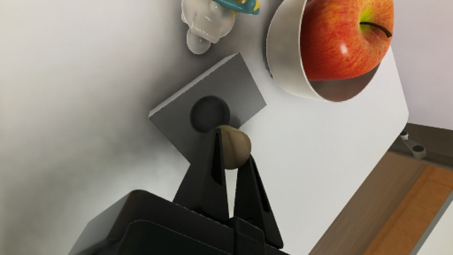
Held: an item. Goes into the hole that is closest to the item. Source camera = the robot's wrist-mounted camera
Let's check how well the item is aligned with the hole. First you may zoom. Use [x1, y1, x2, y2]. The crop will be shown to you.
[140, 40, 290, 190]
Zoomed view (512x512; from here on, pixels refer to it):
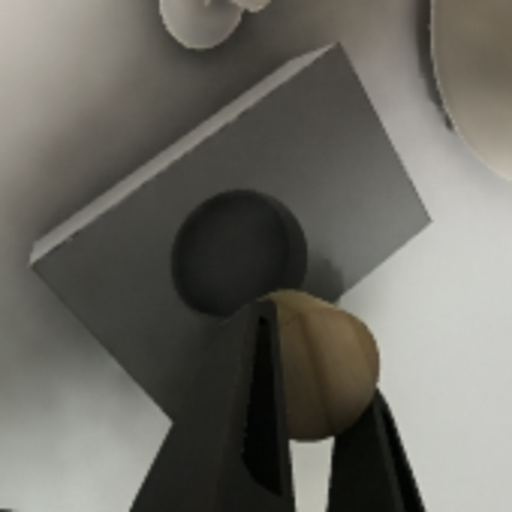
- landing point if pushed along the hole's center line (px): [281, 348]
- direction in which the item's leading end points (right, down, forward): [-0.40, -0.20, 0.89]
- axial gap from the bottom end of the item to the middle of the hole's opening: 1 mm
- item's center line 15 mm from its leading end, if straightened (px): [306, 370]
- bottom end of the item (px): [283, 349]
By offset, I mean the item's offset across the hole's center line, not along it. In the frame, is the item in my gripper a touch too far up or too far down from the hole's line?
down
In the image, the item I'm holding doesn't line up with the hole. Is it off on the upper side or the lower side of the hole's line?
lower
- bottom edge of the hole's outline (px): [244, 329]
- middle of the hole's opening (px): [242, 261]
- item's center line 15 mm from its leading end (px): [308, 367]
